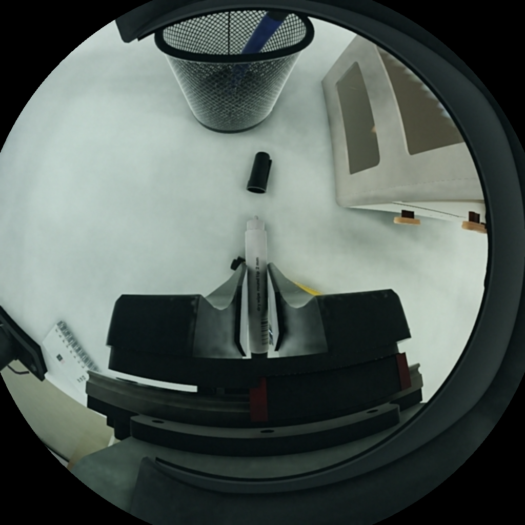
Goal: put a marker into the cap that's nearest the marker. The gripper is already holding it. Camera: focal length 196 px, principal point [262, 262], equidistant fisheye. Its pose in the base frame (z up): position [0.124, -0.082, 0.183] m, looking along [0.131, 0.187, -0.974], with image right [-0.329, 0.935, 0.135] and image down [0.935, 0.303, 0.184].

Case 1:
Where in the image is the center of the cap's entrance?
[256, 190]
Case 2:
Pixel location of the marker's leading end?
[255, 215]
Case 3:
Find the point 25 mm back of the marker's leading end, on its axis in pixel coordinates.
[256, 247]
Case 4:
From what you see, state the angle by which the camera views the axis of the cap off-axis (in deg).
73
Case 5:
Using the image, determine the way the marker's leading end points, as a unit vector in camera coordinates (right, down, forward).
[-0.03, -0.99, 0.11]
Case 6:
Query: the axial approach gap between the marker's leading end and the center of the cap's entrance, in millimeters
21
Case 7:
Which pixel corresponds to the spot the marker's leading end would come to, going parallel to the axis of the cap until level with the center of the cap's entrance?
[260, 190]
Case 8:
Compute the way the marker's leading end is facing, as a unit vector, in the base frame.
[-0.91, -0.31, -0.29]
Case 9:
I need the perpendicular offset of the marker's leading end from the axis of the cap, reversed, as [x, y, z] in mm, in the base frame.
[0.7, -2.9, -2.0]
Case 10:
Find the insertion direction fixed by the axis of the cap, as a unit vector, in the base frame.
[-0.98, -0.16, -0.11]
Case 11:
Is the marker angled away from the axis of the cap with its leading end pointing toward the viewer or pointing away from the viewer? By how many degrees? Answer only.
10 degrees away
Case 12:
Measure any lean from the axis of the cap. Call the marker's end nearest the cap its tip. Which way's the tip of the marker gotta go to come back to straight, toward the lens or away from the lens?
Toward
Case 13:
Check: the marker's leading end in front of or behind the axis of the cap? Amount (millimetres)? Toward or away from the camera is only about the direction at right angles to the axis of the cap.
Can't tell exactly from this view: probably between 11 mm in front and 1 mm behind. A closer look or another angle would help.
